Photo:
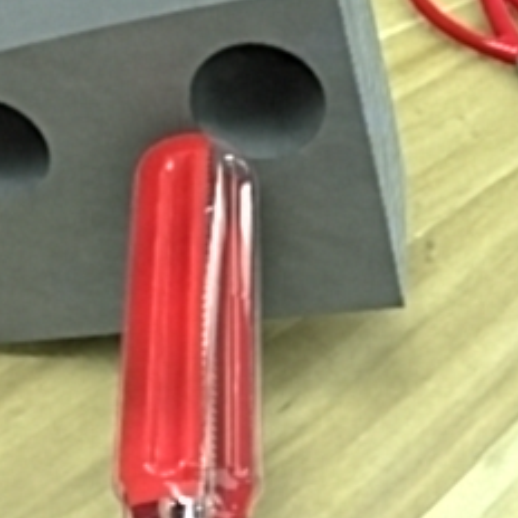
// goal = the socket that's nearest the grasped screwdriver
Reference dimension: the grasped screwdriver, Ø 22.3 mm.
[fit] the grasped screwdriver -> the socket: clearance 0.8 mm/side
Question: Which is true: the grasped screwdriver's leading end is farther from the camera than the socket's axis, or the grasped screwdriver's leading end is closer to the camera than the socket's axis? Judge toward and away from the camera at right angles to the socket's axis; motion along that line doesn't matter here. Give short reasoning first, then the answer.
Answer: Leading end at [196, 162], socket at [256, 103]
Gap along the axis ≈ 1.9 mm
Pushed straight in, it lands at [198, 156]
Its miss has a component of 66.3 px farther from the camera
Scale that way ≈ 4.56 px/mm
Offset = 66.3 / 4.56 = 14.5 mm
=> farther
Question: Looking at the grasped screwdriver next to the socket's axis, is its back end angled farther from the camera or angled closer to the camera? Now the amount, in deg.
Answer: farther, 11 degrees
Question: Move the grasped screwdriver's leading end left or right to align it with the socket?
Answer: right
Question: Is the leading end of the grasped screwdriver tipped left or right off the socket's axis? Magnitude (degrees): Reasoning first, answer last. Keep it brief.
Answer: Leading end at [196, 162]
50 mm back along its center line: [189, 418]
If it were straight, that would be at [135, 374]
The difference has a component of 62.9 px right
At about 6.83 px/mm, that's 62.9 / 6.83 = 9.2 mm
Its back end leans asin(9.2 / 50) = 11° that way, so its leading end points left
=> left, 11 degrees
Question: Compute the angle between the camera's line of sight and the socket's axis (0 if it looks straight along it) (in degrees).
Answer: 34 degrees
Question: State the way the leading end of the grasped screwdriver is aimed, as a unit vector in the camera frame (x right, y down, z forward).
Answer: [-0.01, -0.86, 0.51]
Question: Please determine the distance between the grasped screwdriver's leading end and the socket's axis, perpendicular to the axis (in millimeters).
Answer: 16.4 mm
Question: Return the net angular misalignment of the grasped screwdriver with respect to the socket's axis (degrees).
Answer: 15 degrees
